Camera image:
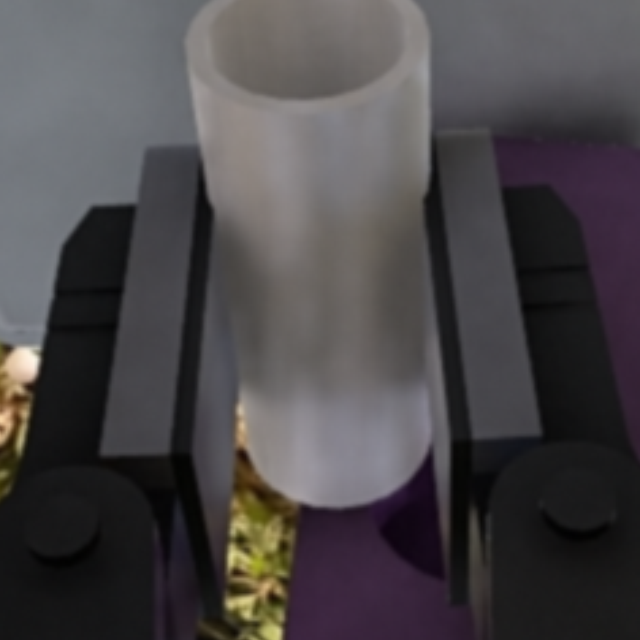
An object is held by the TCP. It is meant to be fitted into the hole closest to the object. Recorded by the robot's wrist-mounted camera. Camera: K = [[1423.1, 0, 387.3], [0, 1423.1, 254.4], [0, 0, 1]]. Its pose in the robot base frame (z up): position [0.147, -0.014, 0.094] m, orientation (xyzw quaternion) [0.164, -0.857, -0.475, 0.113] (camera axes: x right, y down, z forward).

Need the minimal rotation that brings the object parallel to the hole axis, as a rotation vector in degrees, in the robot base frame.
[-13, -5, -2]
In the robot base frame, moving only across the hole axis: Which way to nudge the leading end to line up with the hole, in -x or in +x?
-x
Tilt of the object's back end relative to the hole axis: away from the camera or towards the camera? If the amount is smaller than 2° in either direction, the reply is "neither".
Away
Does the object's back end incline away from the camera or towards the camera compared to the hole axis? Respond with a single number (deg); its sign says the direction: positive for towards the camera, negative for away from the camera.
-13
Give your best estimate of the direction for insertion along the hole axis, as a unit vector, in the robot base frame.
[-0.37, 0.93, 0.00]
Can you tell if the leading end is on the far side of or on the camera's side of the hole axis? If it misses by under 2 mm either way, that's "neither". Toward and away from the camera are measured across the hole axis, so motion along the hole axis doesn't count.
Far side
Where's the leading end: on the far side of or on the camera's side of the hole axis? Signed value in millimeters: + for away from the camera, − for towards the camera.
2.4
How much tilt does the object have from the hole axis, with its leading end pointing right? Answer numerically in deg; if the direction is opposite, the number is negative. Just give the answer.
3
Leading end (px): (338, 431)
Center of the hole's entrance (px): (470, 482)
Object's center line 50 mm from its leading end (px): (307, 36)
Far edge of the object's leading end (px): (347, 360)
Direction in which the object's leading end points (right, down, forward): [0.03, 0.71, 0.71]
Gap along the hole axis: 5.3 mm
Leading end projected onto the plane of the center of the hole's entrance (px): (339, 452)
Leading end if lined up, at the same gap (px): (474, 462)
